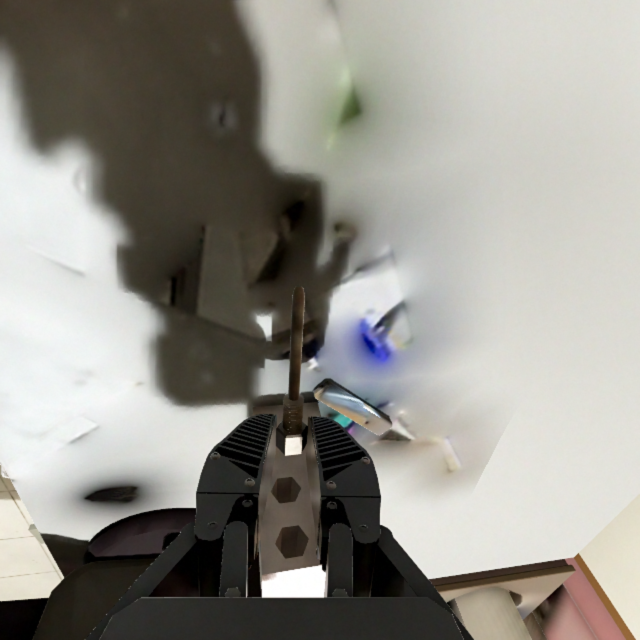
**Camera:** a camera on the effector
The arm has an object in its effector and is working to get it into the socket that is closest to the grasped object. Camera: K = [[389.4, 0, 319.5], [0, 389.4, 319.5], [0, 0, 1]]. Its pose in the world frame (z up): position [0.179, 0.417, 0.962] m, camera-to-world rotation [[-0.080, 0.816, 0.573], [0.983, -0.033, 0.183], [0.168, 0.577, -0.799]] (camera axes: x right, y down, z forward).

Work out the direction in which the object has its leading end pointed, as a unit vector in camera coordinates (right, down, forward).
[-0.07, 0.90, 0.44]
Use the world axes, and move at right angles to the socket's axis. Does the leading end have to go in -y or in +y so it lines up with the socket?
-y
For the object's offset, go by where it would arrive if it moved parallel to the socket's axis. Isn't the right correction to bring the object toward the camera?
Yes
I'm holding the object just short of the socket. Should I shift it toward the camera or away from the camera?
I should shift it toward the camera.
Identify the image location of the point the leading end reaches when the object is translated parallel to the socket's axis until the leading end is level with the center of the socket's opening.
(289, 484)
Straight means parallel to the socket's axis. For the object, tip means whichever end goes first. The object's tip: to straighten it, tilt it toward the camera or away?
Away, by 9°.
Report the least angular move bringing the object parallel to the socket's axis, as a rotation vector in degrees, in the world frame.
[0, 9, 1]
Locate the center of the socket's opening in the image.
(286, 489)
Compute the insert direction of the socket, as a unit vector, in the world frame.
[1.00, 0.00, 0.00]
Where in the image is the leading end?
(291, 445)
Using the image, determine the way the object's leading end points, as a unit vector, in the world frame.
[0.99, -0.02, 0.15]
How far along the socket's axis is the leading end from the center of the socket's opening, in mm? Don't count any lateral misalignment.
35 mm
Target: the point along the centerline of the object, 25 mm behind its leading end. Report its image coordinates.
(293, 407)
